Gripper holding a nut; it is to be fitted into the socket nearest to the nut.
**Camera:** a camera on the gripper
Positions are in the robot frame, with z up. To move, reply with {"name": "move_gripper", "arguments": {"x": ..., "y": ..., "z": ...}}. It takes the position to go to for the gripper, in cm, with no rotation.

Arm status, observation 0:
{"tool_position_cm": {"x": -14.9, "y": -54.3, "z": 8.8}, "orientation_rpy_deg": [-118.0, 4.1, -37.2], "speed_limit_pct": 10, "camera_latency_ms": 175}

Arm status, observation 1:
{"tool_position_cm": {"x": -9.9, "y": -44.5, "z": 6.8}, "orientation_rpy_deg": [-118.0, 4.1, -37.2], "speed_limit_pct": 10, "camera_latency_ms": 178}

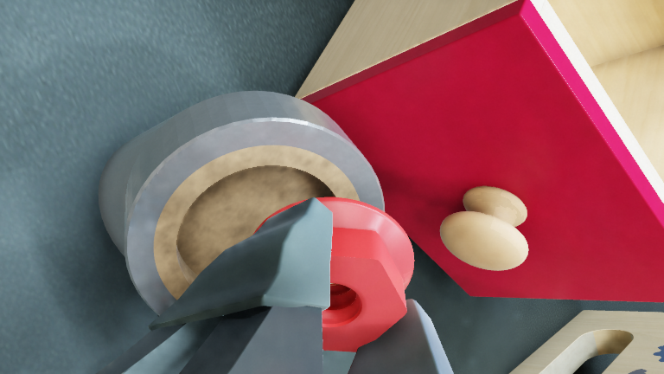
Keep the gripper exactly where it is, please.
{"name": "move_gripper", "arguments": {"x": -9.9, "y": -44.5, "z": 6.8}}
